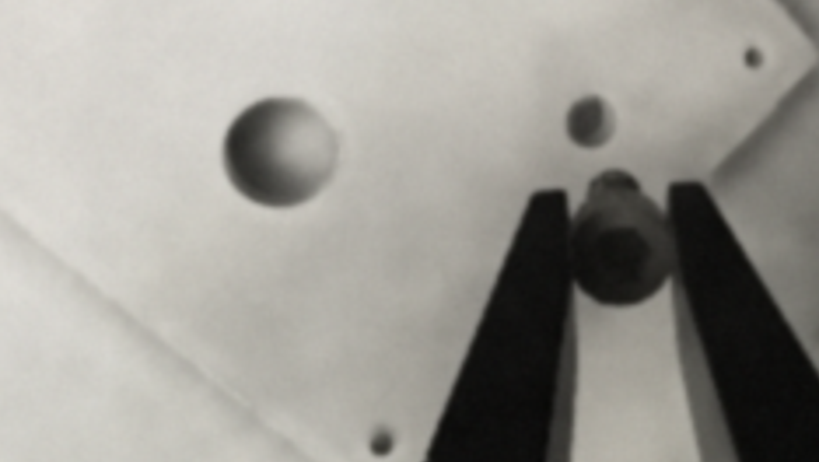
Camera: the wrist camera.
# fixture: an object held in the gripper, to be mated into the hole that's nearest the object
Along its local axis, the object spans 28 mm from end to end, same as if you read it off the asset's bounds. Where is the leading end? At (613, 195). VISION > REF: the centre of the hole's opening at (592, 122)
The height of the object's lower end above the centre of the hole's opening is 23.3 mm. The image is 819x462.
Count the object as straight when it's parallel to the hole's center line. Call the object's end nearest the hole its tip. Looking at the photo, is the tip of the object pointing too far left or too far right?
It's pointing too far right.
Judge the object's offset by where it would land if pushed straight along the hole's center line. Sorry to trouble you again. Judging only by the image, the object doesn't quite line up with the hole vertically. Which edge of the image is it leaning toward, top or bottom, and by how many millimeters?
Bottom, 7 mm
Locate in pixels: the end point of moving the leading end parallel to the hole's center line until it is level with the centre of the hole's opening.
(574, 165)
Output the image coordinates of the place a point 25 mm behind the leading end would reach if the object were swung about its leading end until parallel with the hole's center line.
(671, 239)
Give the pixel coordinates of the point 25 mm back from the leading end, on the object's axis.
(620, 247)
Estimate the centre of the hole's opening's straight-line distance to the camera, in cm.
16.5 cm
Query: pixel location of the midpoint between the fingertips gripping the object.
(607, 208)
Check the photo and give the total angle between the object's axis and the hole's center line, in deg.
14.8°
